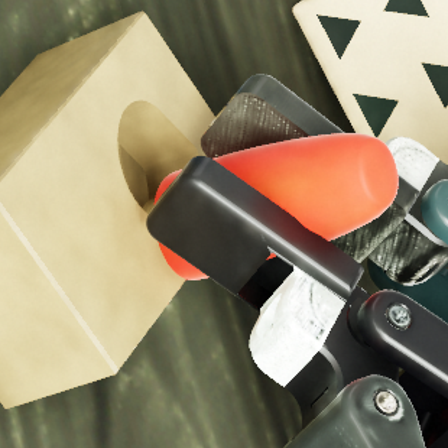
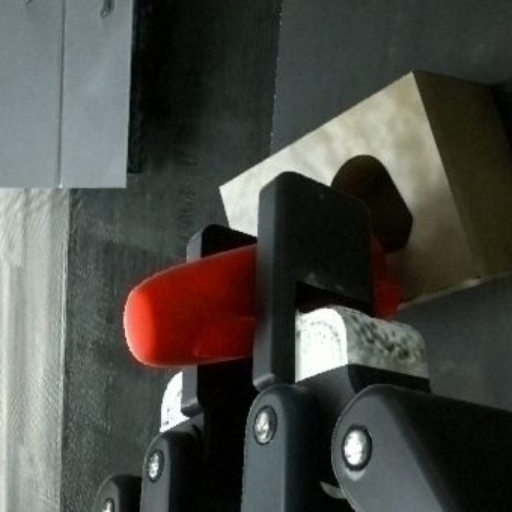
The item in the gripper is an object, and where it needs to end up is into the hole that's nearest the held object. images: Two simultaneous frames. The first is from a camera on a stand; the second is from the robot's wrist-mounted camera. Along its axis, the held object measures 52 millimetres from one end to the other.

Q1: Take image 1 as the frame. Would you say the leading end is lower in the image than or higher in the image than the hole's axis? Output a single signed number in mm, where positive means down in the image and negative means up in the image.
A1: 13.9
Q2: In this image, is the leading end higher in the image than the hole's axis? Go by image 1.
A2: No
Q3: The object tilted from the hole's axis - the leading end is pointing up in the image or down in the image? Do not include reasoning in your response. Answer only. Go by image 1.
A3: Up
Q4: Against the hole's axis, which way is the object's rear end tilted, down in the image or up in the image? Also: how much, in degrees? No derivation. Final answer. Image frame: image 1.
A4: Down, 2°
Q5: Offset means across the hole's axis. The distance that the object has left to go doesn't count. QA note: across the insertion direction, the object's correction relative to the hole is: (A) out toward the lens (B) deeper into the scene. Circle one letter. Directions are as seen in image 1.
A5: A
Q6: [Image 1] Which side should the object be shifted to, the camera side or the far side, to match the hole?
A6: The camera side, 1.1 mm.
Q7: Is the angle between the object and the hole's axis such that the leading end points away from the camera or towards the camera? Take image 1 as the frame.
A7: Away
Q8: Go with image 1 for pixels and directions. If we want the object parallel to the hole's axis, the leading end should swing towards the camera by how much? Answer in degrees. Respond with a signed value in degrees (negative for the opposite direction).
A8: 5
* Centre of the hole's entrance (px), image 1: (158, 160)
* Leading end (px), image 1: (190, 226)
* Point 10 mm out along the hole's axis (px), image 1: (196, 146)
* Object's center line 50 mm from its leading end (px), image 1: (382, 172)
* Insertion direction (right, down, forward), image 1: [-0.72, 0.26, 0.65]
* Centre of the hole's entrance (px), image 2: (364, 213)
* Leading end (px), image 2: (364, 280)
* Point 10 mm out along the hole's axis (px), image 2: (332, 215)
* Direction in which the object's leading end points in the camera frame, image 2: [0.72, -0.11, 0.69]
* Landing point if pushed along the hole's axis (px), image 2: (368, 280)
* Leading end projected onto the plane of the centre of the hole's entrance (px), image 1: (186, 228)
